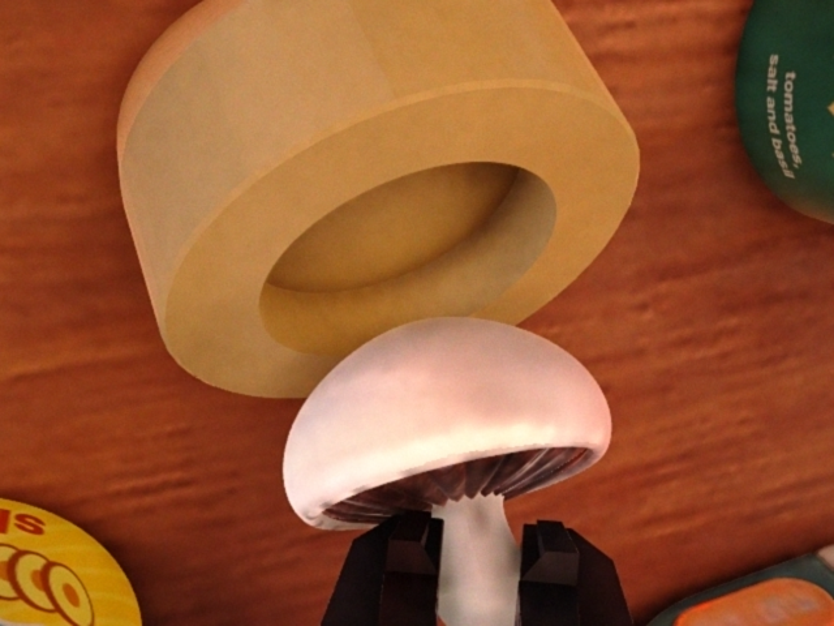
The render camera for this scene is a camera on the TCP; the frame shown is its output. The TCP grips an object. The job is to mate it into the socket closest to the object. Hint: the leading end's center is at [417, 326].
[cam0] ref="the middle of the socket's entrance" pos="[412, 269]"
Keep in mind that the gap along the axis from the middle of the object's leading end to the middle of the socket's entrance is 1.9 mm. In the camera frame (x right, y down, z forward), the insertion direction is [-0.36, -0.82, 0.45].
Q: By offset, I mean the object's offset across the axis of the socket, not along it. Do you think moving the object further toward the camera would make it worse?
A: No
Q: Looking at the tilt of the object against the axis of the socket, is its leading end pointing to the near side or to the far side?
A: near side
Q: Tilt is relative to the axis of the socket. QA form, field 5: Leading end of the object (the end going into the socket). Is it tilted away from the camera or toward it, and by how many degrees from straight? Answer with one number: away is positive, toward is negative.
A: -7°
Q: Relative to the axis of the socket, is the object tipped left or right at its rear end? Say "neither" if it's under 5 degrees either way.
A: left
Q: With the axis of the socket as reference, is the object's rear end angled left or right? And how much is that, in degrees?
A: 10 degrees left
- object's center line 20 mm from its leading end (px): [450, 461]
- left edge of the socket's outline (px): [267, 333]
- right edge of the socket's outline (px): [556, 205]
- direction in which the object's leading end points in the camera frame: [-0.22, -0.91, 0.34]
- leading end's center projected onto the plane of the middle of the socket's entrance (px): [413, 315]
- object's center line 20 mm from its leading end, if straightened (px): [471, 449]
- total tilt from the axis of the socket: 12 degrees
